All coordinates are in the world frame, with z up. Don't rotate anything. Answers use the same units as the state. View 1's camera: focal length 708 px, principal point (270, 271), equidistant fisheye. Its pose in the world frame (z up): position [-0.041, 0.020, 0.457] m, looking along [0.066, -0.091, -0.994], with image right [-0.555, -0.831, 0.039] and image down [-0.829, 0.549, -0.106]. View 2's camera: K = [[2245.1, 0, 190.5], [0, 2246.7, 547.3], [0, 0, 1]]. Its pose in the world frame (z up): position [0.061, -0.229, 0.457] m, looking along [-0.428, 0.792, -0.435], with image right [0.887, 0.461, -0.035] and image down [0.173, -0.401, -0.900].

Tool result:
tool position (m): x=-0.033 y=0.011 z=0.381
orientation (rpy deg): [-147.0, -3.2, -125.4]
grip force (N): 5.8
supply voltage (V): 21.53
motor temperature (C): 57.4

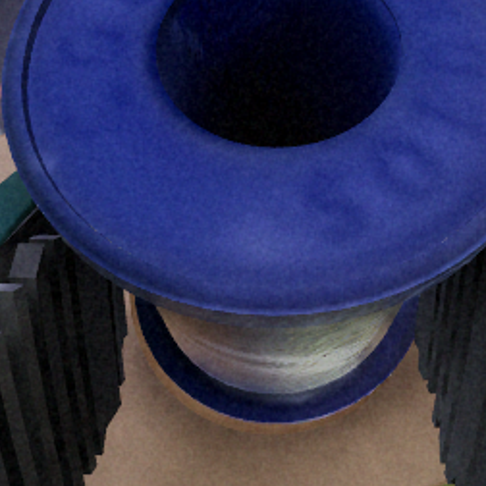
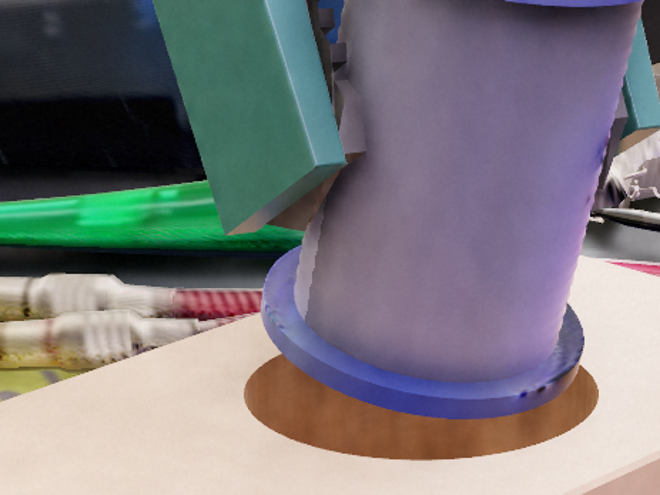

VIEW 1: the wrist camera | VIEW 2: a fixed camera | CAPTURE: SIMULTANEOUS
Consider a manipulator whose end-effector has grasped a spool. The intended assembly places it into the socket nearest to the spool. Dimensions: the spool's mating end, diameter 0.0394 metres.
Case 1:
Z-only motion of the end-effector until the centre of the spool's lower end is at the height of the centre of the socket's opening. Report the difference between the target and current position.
x=0.000 y=0.000 z=-0.008
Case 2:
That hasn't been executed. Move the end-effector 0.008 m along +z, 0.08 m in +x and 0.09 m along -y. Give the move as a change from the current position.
x=0.080 y=-0.090 z=0.008
